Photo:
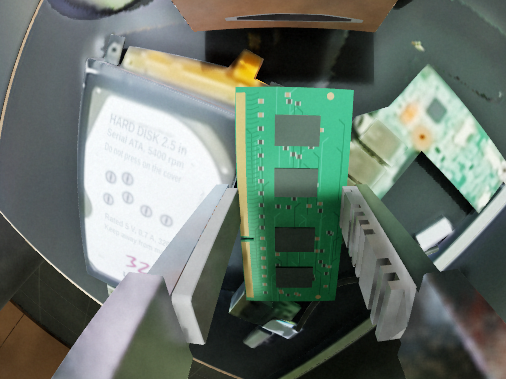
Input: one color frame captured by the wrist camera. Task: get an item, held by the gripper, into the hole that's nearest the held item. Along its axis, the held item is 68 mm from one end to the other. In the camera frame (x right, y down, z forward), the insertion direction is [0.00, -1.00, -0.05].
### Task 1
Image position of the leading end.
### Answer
(294,87)
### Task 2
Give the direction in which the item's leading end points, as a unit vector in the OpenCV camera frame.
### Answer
[0.04, -0.95, -0.30]
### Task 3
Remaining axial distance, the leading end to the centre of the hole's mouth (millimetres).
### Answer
19.9 mm
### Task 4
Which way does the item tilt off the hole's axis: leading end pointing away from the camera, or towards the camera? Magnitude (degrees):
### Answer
15° towards
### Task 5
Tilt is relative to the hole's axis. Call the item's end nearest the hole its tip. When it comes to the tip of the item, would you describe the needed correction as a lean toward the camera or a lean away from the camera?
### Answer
Away
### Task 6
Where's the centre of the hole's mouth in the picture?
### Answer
(294,17)
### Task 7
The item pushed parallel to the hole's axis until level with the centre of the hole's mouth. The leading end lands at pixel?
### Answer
(295,18)
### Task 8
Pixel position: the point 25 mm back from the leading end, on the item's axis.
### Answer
(292,181)
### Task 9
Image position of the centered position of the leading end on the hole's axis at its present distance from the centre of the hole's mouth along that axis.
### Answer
(293,86)
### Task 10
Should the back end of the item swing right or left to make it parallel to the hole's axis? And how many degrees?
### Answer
1° right
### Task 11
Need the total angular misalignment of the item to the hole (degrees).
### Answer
15
